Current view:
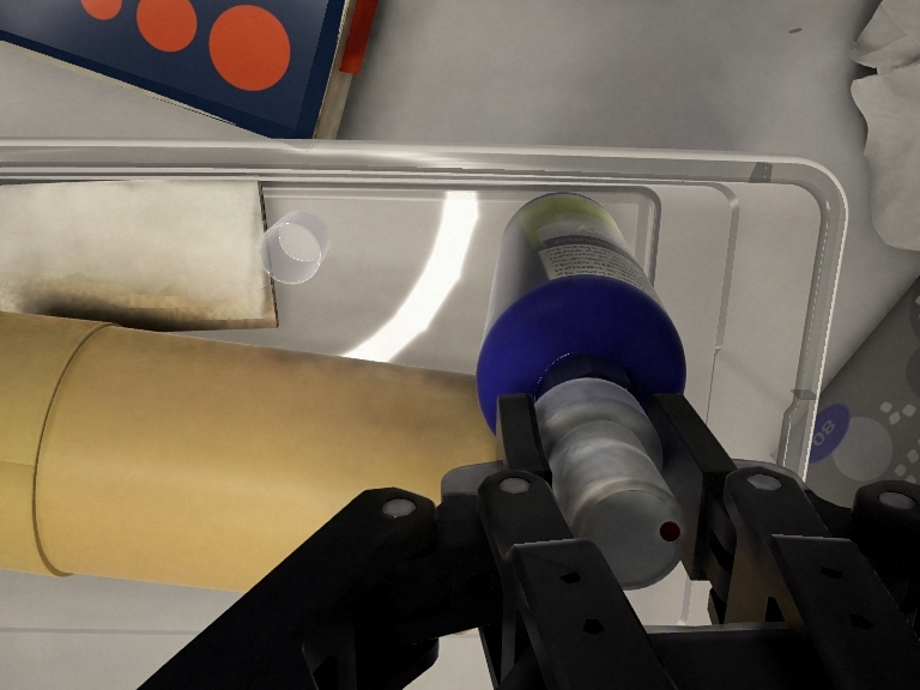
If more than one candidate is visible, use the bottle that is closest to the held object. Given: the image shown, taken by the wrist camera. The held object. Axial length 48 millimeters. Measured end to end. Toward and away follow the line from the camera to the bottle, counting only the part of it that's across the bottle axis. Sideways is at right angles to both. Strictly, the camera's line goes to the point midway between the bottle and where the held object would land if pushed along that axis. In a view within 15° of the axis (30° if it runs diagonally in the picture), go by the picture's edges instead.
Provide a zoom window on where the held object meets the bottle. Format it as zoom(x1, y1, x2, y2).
zoom(420, 290, 820, 690)
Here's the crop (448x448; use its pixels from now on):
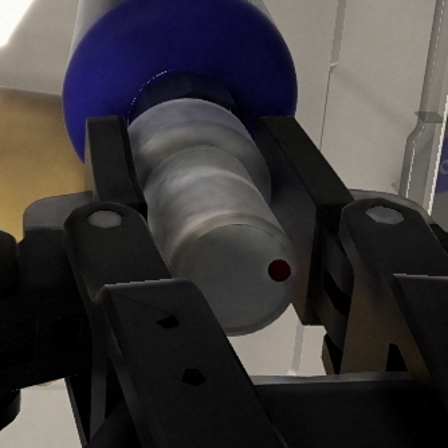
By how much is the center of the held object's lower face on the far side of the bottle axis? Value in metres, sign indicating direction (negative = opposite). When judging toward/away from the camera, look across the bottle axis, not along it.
+0.0027
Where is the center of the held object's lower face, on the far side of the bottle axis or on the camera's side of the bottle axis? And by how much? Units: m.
0.0027 m to the far side
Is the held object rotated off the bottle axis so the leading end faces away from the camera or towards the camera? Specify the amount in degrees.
6° away
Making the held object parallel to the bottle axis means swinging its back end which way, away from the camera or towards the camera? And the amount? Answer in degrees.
6° away
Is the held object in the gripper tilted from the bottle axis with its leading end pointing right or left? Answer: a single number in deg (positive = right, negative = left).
-4
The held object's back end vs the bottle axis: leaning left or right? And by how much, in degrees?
4° right
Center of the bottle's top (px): (194, 145)
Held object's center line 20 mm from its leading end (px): (205, 205)
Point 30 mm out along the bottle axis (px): (223, 221)
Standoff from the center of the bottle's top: 0.0022 m
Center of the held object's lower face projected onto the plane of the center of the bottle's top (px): (182, 162)
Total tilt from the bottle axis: 7°
